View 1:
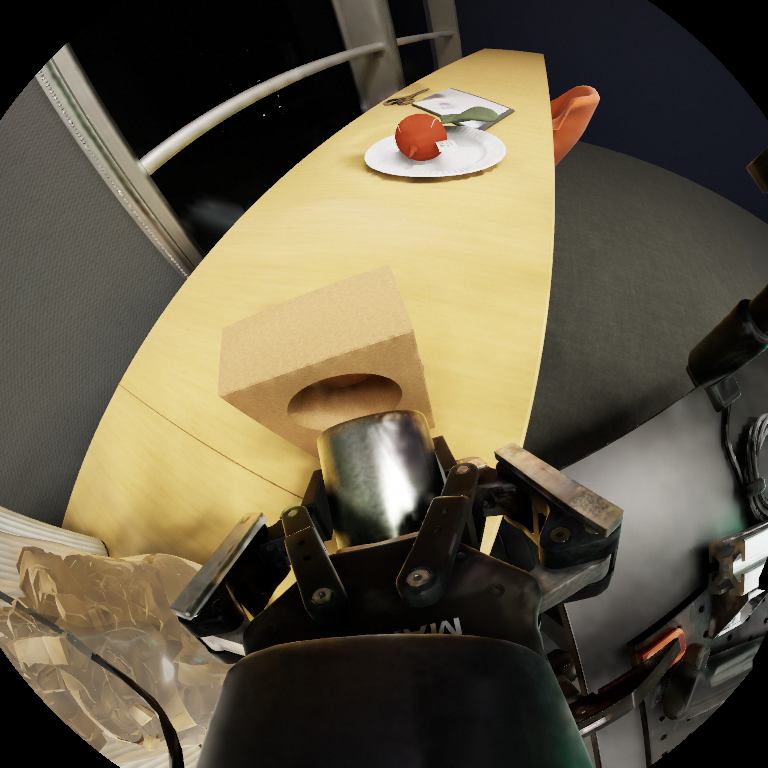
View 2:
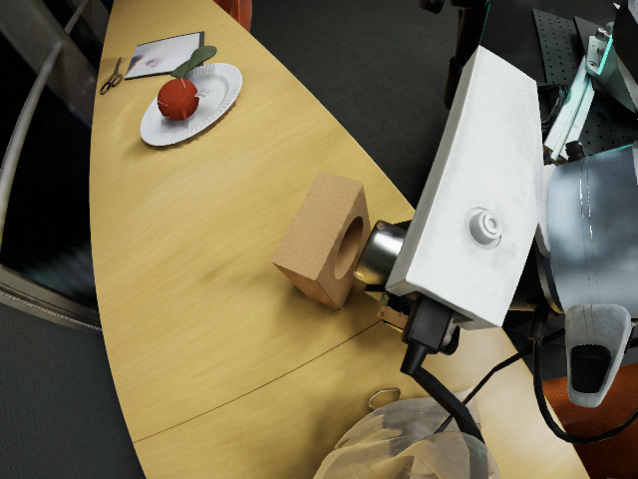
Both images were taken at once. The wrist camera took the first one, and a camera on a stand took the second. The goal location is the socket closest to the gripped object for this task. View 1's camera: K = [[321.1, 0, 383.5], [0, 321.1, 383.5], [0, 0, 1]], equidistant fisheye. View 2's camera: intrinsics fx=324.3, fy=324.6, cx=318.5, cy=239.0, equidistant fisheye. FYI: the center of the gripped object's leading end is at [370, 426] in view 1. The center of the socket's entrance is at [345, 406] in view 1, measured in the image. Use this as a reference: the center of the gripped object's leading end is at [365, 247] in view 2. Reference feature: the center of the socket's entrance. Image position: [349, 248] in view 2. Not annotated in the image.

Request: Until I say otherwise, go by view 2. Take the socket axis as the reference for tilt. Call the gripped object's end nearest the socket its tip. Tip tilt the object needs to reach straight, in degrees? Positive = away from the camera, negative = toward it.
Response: +9.6°

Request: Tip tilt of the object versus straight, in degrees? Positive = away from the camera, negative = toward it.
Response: -9.6°

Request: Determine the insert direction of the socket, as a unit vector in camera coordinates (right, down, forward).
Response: [-0.88, -0.33, 0.35]

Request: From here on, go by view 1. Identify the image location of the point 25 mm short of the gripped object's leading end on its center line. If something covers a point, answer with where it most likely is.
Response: [381, 473]

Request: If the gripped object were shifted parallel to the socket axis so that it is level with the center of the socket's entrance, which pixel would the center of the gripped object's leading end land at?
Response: [366, 407]

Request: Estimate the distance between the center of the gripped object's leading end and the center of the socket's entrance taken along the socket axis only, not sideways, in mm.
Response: 10.9

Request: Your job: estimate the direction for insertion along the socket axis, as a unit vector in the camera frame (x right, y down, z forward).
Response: [-0.22, -0.85, 0.48]

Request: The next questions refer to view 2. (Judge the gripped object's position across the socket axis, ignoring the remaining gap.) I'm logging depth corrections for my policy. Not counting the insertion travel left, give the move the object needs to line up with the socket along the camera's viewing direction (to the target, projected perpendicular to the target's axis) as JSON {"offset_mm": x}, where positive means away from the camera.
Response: {"offset_mm": -10.8}

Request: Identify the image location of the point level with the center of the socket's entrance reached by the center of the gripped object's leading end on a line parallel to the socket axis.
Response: [354, 243]

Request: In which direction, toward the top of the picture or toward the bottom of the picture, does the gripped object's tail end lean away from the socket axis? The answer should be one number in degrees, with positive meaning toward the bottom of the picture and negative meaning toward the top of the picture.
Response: 4.5

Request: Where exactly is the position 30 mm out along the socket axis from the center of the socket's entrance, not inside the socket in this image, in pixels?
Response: [381, 259]

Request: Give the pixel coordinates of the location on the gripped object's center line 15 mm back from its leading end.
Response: [380, 253]

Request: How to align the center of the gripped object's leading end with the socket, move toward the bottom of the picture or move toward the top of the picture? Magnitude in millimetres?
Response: 5.8 mm down

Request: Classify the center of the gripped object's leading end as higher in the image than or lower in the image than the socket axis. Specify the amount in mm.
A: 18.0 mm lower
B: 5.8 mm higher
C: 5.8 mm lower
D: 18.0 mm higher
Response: B

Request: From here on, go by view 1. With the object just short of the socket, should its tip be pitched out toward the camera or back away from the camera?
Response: Back away from the camera

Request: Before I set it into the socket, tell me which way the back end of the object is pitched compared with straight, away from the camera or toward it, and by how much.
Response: Away from the camera by 10.6°
